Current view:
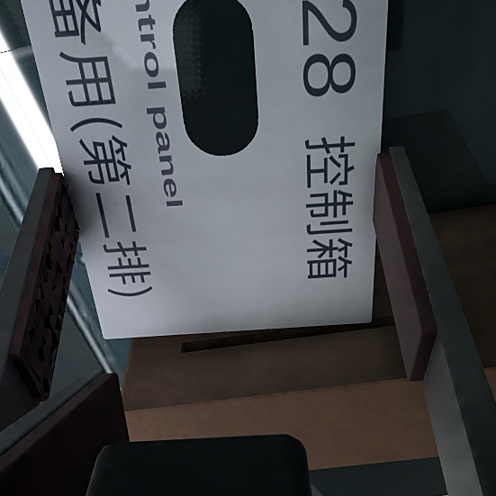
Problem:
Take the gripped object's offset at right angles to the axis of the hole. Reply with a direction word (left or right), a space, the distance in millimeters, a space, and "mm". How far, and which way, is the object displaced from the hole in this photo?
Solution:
left 22.8 mm
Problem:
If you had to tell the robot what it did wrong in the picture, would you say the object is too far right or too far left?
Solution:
I'd say it's too far left.
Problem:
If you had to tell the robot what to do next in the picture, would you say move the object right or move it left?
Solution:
I'd say move it right.
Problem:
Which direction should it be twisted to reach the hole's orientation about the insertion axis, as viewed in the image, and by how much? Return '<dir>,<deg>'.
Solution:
clockwise,1.6
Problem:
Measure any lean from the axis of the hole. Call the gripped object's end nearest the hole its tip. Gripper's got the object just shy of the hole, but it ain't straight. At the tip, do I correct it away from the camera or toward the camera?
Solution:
Away
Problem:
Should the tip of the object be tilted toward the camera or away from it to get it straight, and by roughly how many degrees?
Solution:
Away from the camera, 5.3°
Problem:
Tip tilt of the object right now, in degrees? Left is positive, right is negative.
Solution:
+7.4°
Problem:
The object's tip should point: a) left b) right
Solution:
b
